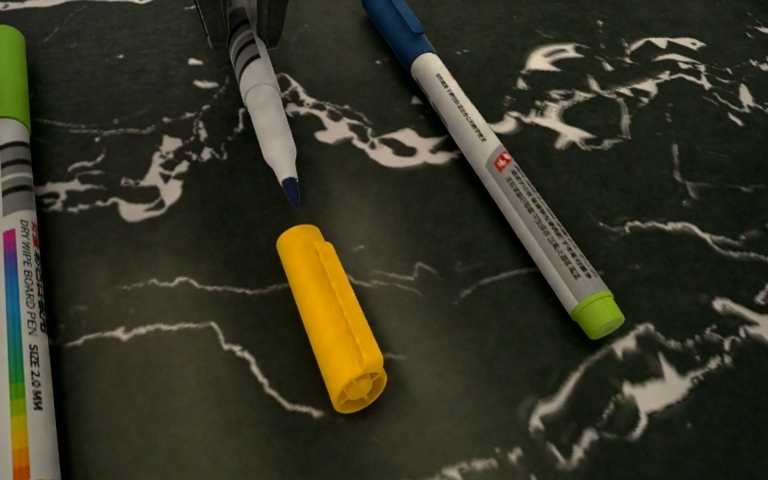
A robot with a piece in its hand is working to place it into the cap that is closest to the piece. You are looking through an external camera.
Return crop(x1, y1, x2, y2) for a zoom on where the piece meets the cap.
crop(220, 130, 380, 290)
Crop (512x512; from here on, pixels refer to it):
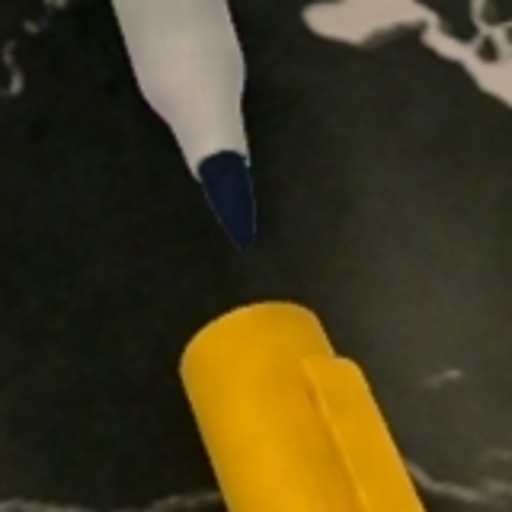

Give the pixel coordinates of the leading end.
(246, 245)

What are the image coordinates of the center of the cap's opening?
(251, 350)

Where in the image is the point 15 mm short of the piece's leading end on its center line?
(198, 92)

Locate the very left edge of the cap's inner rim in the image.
(191, 375)

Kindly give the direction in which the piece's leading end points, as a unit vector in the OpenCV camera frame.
[0.32, 0.79, -0.52]

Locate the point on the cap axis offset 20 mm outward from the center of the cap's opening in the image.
(174, 161)

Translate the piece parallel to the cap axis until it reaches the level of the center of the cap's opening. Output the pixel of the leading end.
(256, 269)

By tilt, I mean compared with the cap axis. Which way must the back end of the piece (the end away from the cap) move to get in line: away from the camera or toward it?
Away from the camera

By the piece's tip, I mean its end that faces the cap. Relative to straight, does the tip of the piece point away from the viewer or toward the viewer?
away

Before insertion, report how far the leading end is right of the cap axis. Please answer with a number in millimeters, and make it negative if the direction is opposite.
2.6

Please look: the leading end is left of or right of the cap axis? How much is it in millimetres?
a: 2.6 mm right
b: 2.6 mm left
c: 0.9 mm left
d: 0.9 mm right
a

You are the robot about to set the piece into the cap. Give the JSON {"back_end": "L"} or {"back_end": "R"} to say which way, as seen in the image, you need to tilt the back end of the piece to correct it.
{"back_end": "L"}

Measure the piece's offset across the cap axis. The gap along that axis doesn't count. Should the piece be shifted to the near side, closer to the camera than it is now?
No

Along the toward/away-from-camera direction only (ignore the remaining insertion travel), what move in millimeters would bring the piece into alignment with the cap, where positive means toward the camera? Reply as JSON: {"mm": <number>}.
{"mm": -8.7}
